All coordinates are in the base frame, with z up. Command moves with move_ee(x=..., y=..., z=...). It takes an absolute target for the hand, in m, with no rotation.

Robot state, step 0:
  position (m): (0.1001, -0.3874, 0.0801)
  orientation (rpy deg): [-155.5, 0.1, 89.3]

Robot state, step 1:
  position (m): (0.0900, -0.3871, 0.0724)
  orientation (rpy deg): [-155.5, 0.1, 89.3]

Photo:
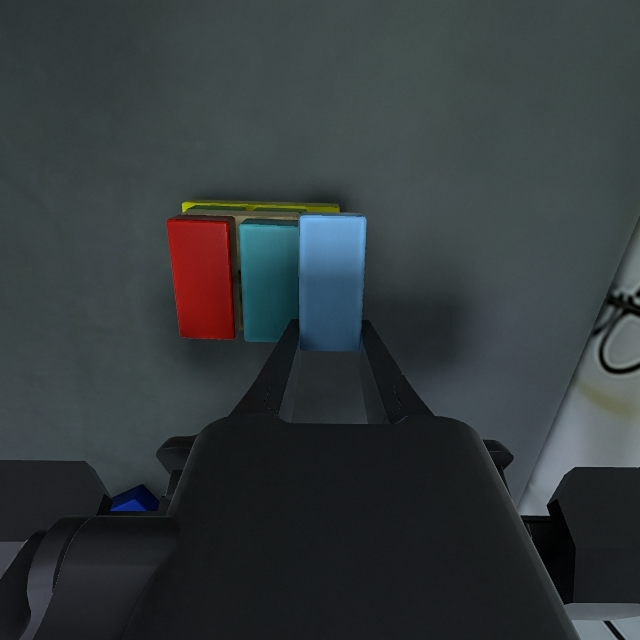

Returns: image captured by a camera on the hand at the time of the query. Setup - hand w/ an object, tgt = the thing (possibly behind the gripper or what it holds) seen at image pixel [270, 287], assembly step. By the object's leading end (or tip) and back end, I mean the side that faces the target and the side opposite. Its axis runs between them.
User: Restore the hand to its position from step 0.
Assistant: move_ee(x=0.1001, y=-0.3874, z=0.0801)
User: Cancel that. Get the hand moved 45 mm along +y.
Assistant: move_ee(x=0.0900, y=-0.3421, z=0.0724)
